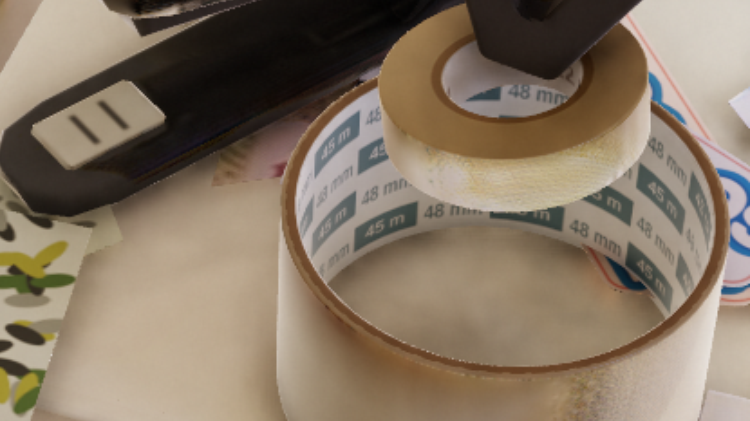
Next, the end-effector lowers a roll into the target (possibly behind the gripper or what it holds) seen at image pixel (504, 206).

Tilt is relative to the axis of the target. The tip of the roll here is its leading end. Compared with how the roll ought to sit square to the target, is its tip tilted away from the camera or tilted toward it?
Toward it
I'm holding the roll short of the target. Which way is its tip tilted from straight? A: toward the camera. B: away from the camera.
A
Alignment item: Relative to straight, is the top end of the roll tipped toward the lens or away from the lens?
The top end is tipped 6.2° away from the lens.
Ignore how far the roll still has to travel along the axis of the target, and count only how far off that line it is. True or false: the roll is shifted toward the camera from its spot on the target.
False
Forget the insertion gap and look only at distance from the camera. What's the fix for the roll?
Move it toward the camera.
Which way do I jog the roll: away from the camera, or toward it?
toward
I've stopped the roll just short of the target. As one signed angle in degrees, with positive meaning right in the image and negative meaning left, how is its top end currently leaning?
-7.9°
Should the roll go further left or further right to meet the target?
left
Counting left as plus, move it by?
1 mm
